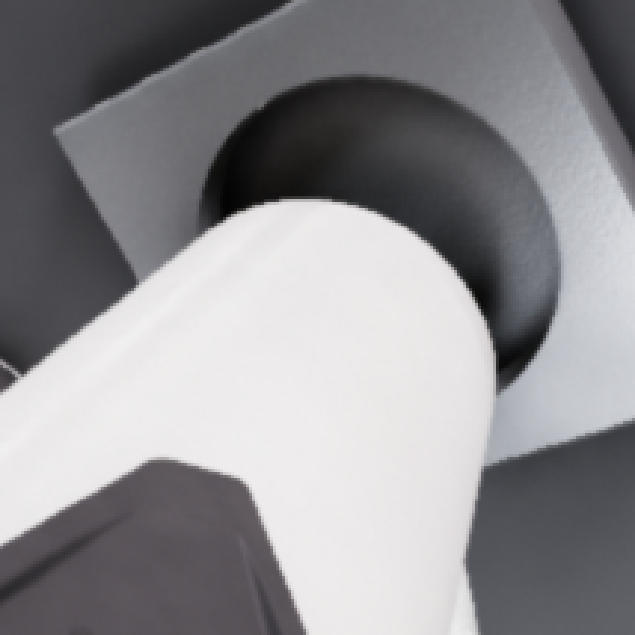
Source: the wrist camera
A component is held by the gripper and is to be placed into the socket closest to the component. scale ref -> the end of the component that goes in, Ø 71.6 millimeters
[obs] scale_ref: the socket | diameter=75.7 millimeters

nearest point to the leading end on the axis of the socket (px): [362, 270]

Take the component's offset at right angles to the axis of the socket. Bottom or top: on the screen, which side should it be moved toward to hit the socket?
top
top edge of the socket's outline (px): [373, 75]
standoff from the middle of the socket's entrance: 6.0 mm
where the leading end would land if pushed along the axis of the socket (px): [334, 342]
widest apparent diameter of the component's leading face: 339 px
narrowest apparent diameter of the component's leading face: 286 px
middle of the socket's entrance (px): [370, 258]
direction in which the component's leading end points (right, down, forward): [0.29, -0.34, 0.89]
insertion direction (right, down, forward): [0.31, -0.33, 0.89]
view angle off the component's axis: 32.3°
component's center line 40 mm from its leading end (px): [262, 460]
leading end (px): [326, 355]
